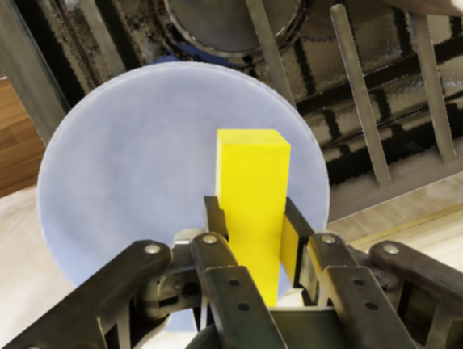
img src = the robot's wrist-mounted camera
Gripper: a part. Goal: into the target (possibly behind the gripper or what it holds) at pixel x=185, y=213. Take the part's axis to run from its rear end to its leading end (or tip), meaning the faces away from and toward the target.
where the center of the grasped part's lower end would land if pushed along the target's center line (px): (231, 184)
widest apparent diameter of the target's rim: 285 px
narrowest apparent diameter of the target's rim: 263 px
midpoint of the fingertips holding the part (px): (244, 216)
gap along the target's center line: 40.7 mm
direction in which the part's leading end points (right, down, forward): [-0.03, -0.32, 0.95]
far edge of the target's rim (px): (208, 328)

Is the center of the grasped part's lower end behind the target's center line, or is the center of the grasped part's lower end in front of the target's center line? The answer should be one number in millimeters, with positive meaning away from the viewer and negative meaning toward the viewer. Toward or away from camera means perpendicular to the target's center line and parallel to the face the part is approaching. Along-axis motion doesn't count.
-12.7

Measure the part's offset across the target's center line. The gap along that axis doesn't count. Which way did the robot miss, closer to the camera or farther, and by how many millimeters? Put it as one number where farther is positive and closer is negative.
-12.7 mm
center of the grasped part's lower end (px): (242, 213)
